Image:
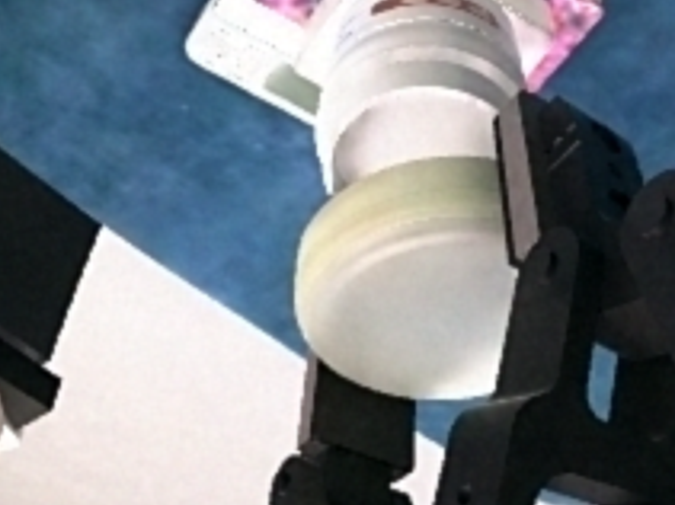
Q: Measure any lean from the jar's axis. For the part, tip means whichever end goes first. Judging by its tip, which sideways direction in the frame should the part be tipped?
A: Right
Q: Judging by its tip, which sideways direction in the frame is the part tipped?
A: Left
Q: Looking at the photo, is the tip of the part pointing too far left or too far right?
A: It's pointing too far left.
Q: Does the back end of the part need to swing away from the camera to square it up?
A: No
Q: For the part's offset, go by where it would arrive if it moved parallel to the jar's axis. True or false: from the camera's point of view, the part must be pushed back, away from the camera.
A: True
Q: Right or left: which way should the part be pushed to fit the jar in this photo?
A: It should be pushed to the left.
